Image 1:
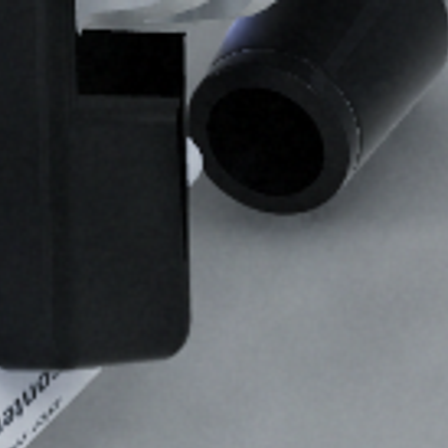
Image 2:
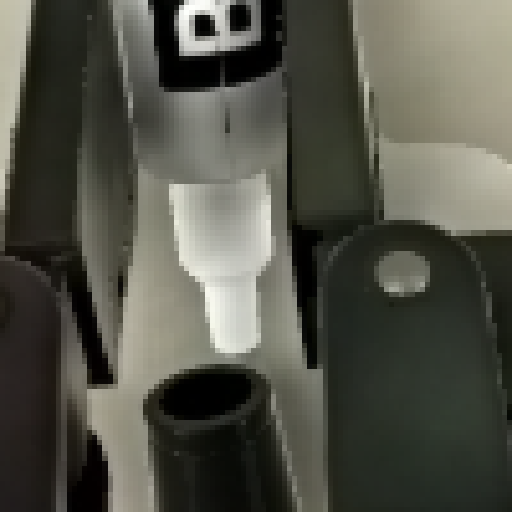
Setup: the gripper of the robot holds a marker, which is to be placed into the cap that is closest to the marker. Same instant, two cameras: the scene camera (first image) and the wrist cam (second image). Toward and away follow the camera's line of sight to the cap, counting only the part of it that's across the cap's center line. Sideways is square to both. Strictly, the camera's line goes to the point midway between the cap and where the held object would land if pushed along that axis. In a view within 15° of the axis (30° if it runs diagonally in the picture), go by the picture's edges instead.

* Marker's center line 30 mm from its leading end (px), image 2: [209, 103]
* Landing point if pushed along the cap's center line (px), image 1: [208, 113]
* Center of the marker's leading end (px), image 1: [179, 152]
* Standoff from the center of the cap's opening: 7 mm
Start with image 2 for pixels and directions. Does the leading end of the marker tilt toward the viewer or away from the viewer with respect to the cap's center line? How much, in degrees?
Away, 5 degrees
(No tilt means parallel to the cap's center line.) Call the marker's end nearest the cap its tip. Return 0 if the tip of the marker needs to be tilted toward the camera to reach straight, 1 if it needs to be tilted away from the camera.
0
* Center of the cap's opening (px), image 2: [206, 395]
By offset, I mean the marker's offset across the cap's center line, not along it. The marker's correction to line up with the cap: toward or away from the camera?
Away
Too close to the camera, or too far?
Too close.
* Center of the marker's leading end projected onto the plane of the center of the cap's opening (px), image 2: [245, 403]
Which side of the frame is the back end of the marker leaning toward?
Right
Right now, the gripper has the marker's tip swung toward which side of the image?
Left
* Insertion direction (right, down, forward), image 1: [0.33, -0.55, 0.77]
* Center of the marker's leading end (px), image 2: [236, 349]
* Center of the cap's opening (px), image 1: [265, 141]
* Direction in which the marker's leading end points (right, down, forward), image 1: [0.40, -0.48, 0.78]
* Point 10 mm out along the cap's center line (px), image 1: [223, 200]
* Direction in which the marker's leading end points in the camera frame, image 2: [0.10, 0.95, 0.28]
